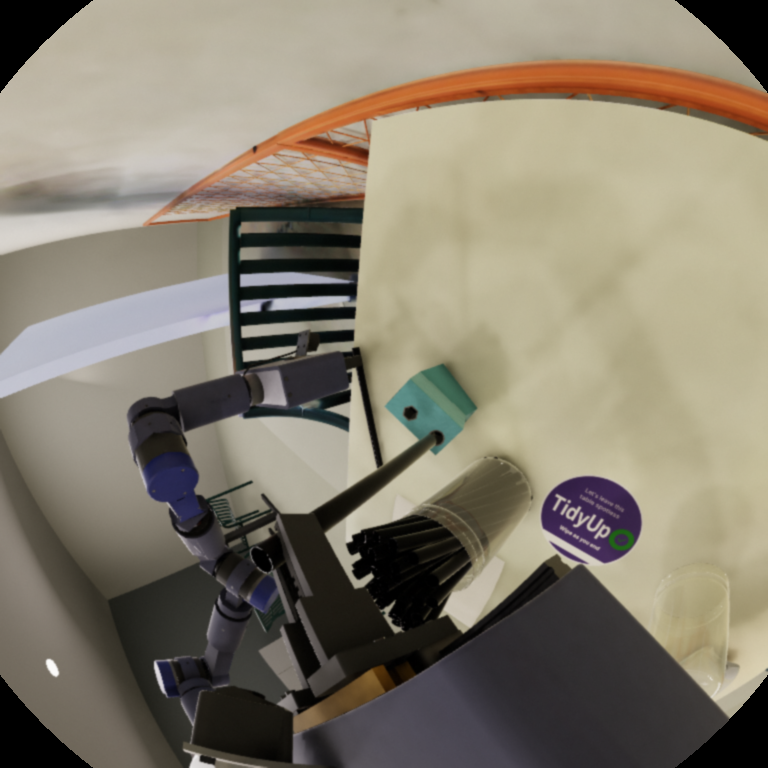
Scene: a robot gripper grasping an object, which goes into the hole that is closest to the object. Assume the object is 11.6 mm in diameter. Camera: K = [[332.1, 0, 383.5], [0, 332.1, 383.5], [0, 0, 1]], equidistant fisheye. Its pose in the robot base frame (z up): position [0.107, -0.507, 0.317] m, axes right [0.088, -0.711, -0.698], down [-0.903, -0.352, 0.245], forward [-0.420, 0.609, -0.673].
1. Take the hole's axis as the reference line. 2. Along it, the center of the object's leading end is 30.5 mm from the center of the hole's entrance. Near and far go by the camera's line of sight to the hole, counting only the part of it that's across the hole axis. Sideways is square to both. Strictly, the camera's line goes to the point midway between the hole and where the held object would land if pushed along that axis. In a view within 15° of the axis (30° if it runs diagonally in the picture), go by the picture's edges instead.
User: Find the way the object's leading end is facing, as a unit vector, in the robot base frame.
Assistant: [-0.27, 0.27, -0.92]
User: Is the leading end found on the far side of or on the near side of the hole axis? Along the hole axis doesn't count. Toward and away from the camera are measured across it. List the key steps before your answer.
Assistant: Leading end at [430, 440], hole at [436, 437]
Gap along the axis ≈ 30.5 mm
Pushed straight in, it lands at [435, 430]
Its miss has a component of 6.4 px to the near side
Scale that way ≈ 0.99 px/mm
Offset = 6.4 / 0.99 = 6.5 mm
=> Near side
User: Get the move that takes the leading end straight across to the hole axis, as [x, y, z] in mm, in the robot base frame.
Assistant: [-6.9, -3.0, 0.3]
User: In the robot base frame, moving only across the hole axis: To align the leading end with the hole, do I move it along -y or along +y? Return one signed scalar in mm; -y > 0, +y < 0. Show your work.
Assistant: Move right ≈ 4.0 mm, along [-0.20, -0.90, -0.39]
Move to the far side ≈ 6.4 mm, along [-0.95, 0.09, 0.29]
y: 4.0 × -0.9 + 6.4 × 0.09 = -3.0 mm
=> +3.0
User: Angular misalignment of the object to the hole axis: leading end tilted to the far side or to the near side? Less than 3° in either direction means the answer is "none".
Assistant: none
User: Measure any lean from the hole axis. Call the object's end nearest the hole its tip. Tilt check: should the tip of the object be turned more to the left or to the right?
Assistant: left
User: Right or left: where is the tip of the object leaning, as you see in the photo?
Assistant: right
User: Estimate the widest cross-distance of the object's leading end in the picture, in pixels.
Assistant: 13
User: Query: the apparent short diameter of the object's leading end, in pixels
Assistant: 12
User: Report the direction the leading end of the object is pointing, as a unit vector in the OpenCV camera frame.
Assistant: [0.43, -0.08, 0.90]
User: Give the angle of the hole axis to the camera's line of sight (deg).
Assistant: 20
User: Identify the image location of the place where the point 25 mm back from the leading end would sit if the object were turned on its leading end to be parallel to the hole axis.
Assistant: [425, 450]
